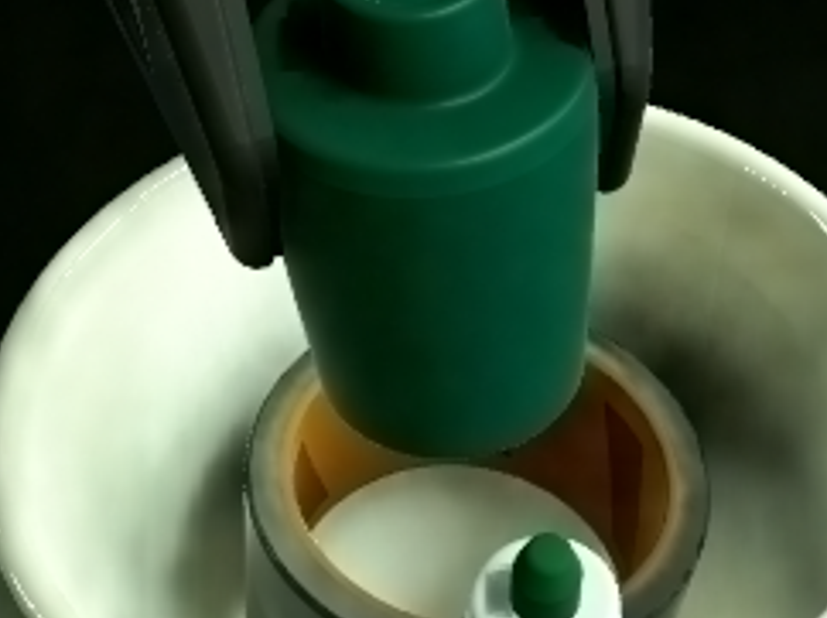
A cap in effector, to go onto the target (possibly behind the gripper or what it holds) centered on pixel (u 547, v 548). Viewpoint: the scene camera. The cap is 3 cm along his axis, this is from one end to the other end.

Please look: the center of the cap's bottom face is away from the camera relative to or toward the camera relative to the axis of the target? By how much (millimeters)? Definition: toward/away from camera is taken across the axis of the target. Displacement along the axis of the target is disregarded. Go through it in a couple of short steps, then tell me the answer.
Leading end at (452, 360), target at (547, 548)
Gap along the axis ≈ 17.8 mm
Pushed straight on, it lands at (463, 527)
Its miss has a component of 24.9 px away from the camera
Scale that way ≈ 11.4 px/mm
Offset = 24.9 / 11.4 = 2.2 mm
=> Away, 2.2 mm
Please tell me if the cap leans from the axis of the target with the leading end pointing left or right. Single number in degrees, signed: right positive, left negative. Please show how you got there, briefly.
Leading end at (452, 360)
20 mm back along its center line: (431, 115)
If it were straight, that would be at (436, 119)
The difference has a component of 5.2 px left
At about 18.25 px/mm, that's 5.2 / 18.25 = 0.3 mm
Its back end leans asin(0.3 / 20) = 1° that way, so its leading end points right
=> 1
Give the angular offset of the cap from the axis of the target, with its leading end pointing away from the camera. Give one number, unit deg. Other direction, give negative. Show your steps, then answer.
Leading end at (452, 360)
20 mm back along its center line: (431, 115)
If it were straight, that would be at (436, 119)
The difference has a component of 3.8 px away from the camera
At about 12.05 px/mm, that's 3.8 / 12.05 = 0.3 mm
Its back end leans asin(0.3 / 20) = 1° that way, so its leading end points toward the camera
=> -1
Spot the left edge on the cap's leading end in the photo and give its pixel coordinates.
(315, 366)
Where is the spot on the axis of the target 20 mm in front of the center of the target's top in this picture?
(546, 360)
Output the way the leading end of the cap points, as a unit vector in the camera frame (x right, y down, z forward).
[-0.03, 0.64, 0.77]
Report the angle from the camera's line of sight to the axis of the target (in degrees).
36°
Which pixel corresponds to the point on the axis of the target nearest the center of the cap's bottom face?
(547, 383)
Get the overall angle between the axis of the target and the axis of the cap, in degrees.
1°
